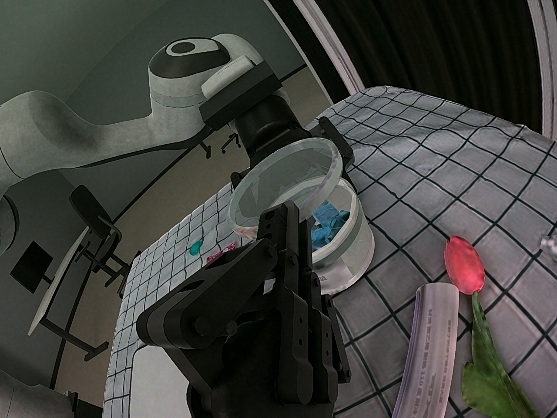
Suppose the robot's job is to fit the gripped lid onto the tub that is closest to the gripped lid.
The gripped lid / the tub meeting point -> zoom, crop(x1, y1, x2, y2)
crop(190, 100, 400, 310)
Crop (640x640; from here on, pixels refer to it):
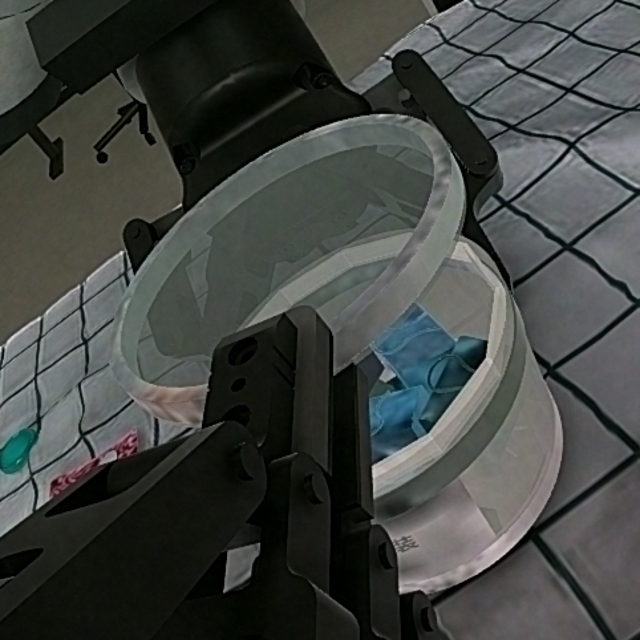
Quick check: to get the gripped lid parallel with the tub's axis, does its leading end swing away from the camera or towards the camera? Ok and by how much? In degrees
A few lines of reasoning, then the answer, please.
If it were straight, the gripped lid would be seen about 61° from end-on
It's seen about 61° from end-on
Its rear end leans 61 - 61 = 0°
So: 0 deg
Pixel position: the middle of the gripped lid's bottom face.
x=284, y=266
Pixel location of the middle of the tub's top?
x=345, y=348
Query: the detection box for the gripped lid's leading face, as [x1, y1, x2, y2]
[130, 141, 466, 428]
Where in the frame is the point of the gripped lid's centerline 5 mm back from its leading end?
x=273, y=252
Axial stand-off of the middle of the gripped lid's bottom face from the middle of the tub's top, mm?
33.9 mm
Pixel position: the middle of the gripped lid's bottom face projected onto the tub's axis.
x=282, y=264
